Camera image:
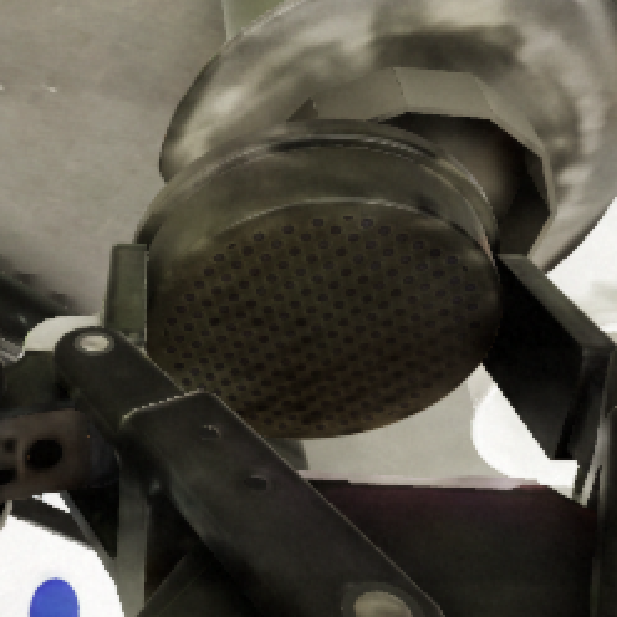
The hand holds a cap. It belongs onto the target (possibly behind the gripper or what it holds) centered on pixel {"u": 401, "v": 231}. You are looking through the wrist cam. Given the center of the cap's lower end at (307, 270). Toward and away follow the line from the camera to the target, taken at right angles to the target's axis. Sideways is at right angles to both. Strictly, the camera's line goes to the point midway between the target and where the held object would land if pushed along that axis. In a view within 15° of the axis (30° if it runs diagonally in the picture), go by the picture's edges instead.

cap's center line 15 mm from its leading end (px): (317, 324)
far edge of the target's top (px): (421, 325)
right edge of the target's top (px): (560, 192)
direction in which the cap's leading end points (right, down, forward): [0.02, -0.67, 0.74]
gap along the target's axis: 10.2 mm
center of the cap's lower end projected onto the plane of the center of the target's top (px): (300, 237)
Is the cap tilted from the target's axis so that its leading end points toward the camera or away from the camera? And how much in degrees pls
0 degrees
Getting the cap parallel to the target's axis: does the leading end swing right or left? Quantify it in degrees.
0 degrees
